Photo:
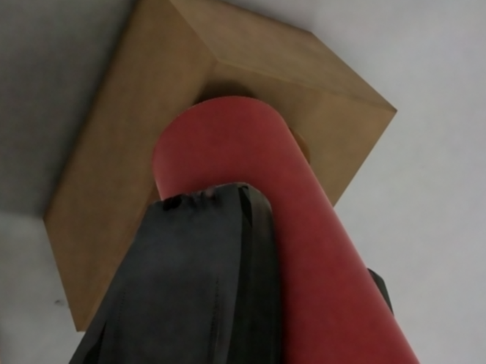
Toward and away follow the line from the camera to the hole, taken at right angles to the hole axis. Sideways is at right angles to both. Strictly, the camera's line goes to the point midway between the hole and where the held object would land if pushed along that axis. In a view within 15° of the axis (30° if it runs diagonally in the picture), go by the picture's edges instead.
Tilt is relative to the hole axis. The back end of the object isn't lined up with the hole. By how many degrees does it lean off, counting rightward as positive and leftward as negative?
-9°
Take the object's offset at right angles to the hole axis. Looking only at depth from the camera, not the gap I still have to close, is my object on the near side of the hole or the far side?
It's on the near side.
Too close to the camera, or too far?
Too close.
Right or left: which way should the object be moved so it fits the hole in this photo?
right
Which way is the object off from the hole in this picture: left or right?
left
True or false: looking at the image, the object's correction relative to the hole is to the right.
True
